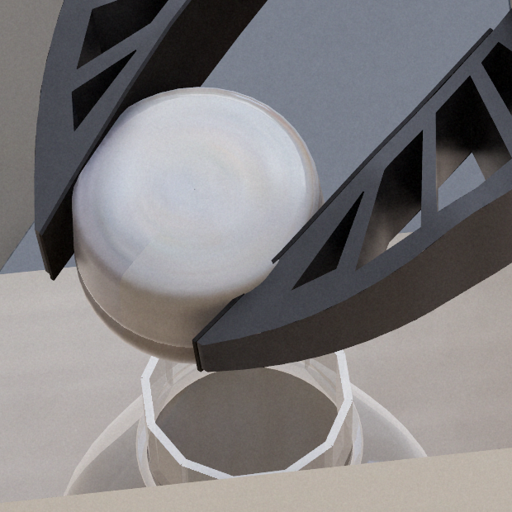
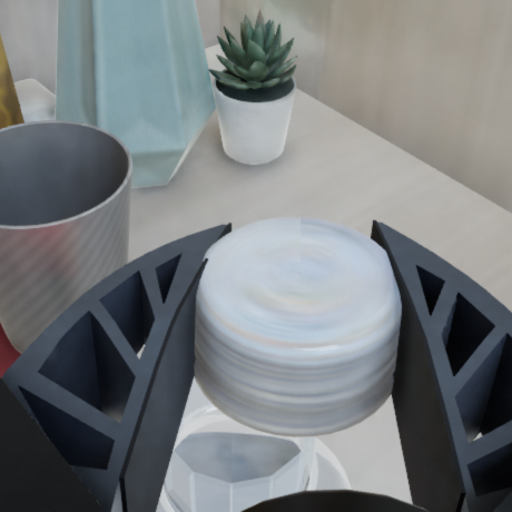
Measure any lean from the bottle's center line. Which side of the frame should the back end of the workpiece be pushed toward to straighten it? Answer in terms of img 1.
Right

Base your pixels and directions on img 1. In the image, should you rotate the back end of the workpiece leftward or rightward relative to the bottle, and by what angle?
Rightward, 2°

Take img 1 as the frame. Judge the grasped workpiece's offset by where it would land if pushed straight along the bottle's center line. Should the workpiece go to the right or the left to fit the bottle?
It should go to the right.

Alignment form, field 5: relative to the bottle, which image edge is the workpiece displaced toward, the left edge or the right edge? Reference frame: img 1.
Left edge

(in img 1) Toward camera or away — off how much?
10.7 mm away from the camera.

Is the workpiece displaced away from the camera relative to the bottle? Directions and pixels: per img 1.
Yes

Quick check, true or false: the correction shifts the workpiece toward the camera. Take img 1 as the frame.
True

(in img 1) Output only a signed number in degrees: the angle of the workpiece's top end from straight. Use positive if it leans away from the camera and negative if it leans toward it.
-3

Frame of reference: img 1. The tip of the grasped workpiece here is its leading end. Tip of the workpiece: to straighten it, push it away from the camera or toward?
Toward
